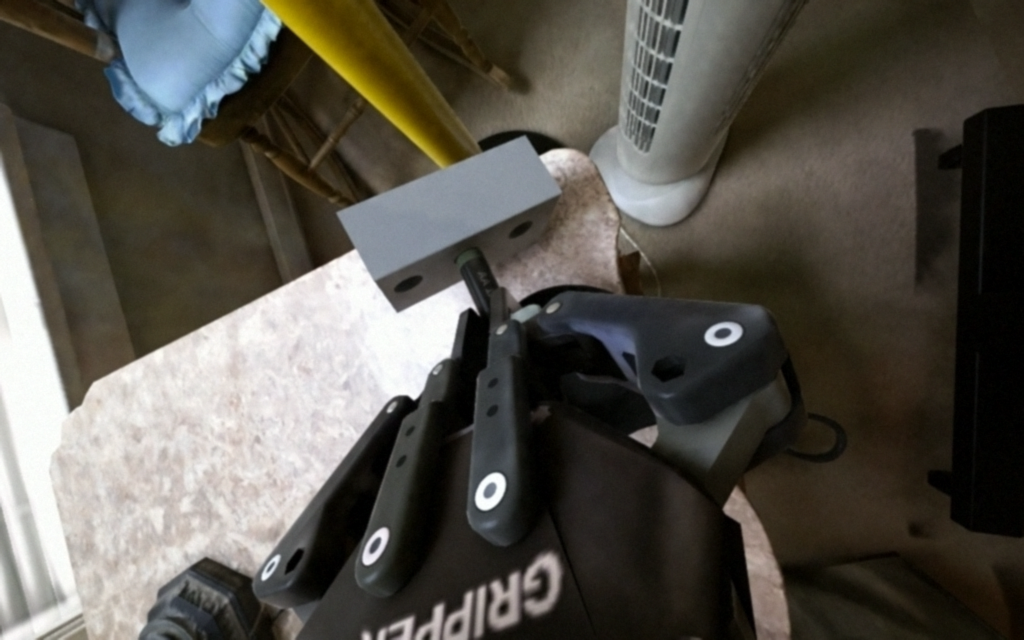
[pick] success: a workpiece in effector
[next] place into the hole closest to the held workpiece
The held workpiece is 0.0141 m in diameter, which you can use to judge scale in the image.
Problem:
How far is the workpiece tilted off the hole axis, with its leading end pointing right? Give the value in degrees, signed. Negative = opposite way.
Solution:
4.7
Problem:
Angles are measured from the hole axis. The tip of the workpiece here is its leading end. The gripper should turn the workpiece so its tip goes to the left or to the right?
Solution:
So the tip goes to the left.
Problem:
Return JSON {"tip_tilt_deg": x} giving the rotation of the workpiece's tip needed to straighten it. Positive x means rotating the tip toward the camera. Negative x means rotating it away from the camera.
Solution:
{"tip_tilt_deg": 14.4}
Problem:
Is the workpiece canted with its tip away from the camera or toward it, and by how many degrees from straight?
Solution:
Tip away from the camera, 14.4°
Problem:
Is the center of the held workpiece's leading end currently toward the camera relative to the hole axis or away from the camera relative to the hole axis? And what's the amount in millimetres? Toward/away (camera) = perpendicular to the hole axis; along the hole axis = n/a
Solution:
Toward, 8.1 mm
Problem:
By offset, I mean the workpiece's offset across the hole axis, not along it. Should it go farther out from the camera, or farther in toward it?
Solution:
Farther out from the camera, 8.1 mm.
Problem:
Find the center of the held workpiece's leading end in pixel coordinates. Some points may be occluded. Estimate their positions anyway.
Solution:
(468, 256)
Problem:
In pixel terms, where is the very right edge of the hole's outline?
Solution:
(480, 248)
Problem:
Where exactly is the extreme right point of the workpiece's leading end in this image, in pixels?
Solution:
(481, 250)
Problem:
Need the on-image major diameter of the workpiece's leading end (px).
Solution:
28 px
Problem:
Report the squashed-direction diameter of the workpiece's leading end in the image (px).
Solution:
16 px
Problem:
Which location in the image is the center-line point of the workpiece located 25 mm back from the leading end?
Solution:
(488, 297)
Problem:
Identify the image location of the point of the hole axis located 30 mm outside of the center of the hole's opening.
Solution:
(496, 305)
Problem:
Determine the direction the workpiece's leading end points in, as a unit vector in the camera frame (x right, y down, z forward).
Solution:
[-0.41, -0.84, 0.37]
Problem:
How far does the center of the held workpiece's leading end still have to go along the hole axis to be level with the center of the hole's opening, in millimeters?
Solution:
3.6 mm
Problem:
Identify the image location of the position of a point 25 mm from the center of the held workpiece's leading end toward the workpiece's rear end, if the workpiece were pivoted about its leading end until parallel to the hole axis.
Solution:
(494, 299)
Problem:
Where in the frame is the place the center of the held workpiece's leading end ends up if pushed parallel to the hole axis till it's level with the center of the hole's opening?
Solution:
(465, 250)
